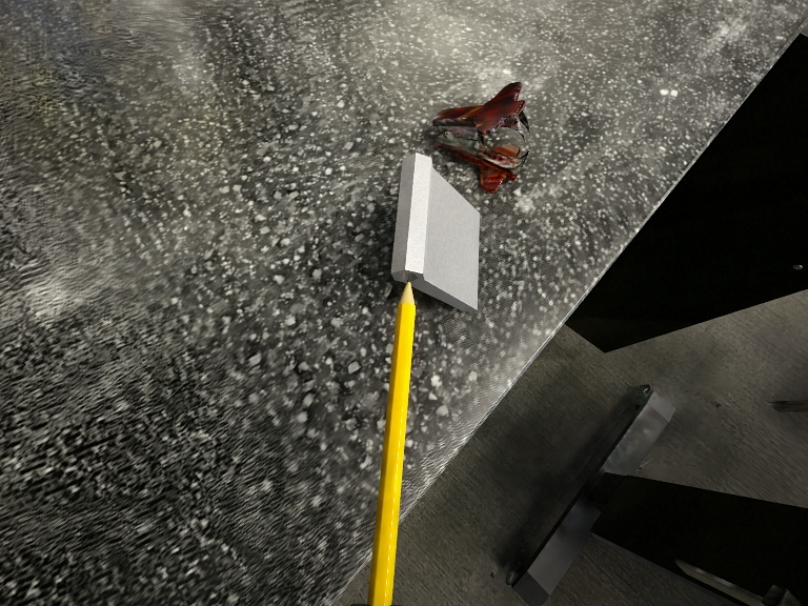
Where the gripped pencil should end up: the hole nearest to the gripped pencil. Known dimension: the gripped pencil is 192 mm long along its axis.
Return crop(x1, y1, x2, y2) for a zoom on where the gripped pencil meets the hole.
crop(360, 240, 470, 350)
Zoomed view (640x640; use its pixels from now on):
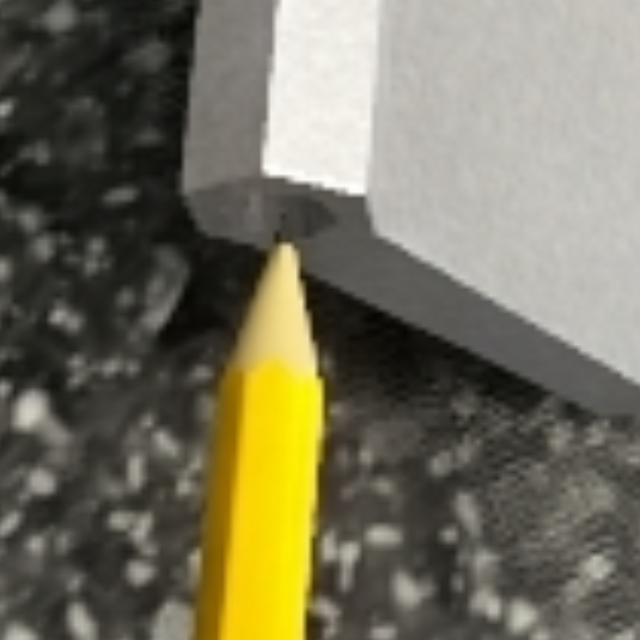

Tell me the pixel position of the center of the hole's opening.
[280, 215]

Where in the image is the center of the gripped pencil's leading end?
[286, 212]

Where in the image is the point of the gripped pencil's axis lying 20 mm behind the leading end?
[263, 466]

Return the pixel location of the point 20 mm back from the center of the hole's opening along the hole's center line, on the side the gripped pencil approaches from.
[257, 473]

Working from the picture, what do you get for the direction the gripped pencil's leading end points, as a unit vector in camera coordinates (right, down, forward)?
[0.09, -0.92, 0.39]

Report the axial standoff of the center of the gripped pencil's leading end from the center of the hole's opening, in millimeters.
0.5

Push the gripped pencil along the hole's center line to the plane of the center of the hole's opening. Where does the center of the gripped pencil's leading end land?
[287, 207]

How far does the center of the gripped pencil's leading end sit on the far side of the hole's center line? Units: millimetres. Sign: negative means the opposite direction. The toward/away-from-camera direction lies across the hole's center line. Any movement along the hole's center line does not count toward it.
-1.7

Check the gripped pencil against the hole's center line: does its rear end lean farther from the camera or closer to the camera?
closer

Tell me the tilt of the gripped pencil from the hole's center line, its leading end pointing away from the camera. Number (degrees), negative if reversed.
+5

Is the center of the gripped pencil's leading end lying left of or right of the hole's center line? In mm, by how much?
0.4 mm right
